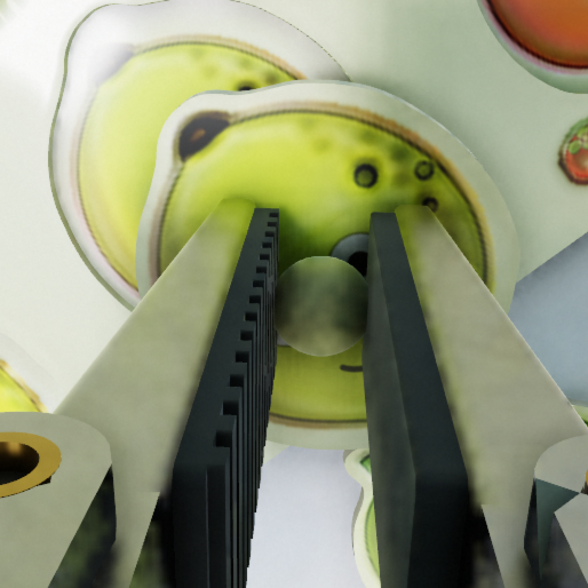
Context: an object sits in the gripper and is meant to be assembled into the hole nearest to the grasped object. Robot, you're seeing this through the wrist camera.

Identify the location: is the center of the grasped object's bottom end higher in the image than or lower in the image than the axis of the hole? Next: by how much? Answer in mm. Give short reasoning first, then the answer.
Leading end at [323, 275], hole at [216, 176]
Gap along the axis ≈ 23.9 mm
Pushed straight in, it lands at [309, 237]
Its miss has a component of 62.3 px toward the bottom of the picture
Scale that way ≈ 6.36 px/mm
Offset = 62.3 / 6.36 = 9.8 mm
Answer: Lower, 9.8 mm

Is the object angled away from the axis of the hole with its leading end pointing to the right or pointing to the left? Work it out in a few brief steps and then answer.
Leading end at [323, 275]
10 mm back along its center line: [323, 303]
If it were straight, that would be at [331, 296]
The difference has a component of 8.7 px to the left
At about 8.04 px/mm, that's 8.7 / 8.04 = 1.1 mm
Its rear end leans asin(1.1 / 10) = 6° that way, so its leading end points to the right
Answer: Right

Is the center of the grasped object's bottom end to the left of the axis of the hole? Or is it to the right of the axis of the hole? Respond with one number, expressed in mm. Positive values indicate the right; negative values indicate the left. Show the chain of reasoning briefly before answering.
Leading end at [323, 275], hole at [216, 176]
Gap along the axis ≈ 23.9 mm
Pushed straight in, it lands at [309, 237]
Its miss has a component of 91.1 px to the right
Scale that way ≈ 6.36 px/mm
Offset = 91.1 / 6.36 = 14.3 mm
Answer: 14.3

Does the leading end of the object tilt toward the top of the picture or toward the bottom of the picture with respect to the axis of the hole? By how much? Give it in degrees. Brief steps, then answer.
Leading end at [323, 275]
10 mm back along its center line: [323, 303]
If it were straight, that would be at [331, 296]
The difference has a component of 7.0 px toward the bottom of the picture
At about 7.78 px/mm, that's 7.0 / 7.78 = 0.9 mm
Its rear end leans asin(0.9 / 10) = 5° that way, so its leading end points toward the top of the picture
Answer: Up, 5°

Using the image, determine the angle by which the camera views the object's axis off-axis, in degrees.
20°

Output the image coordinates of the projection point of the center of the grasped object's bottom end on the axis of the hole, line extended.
[213, 204]
